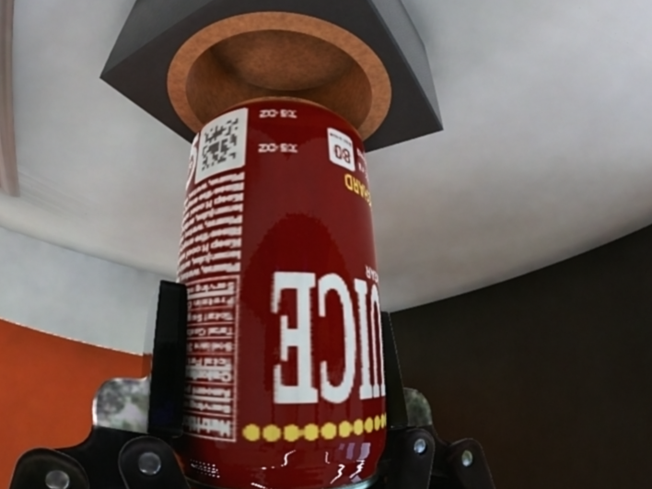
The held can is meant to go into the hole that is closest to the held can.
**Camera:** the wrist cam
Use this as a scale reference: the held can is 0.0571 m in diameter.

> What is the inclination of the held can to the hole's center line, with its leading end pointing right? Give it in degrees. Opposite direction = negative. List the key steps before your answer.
Leading end at (277, 141)
50 mm back along its center line: (277, 287)
If it were straight, that would be at (266, 286)
The difference has a component of 11.4 px right
At about 3.52 px/mm, that's 11.4 / 3.52 = 3.2 mm
Its rear end leans asin(3.2 / 50) = 4° that way, so its leading end points left
Answer: -4
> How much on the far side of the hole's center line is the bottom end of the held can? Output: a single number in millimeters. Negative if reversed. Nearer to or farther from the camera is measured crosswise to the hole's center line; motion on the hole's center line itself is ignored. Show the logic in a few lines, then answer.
Leading end at (277, 141), hole at (277, 102)
Gap along the axis ≈ 2.7 mm
Pushed straight in, it lands at (278, 134)
Its miss has a component of 32.7 px away from the camera
Scale that way ≈ 1.88 px/mm
Offset = 32.7 / 1.88 = 17.4 mm
Answer: +17.4
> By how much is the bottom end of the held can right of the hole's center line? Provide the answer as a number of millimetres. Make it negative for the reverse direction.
+1.0
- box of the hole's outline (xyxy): [185, 29, 372, 153]
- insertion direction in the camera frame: [0.06, -0.85, 0.52]
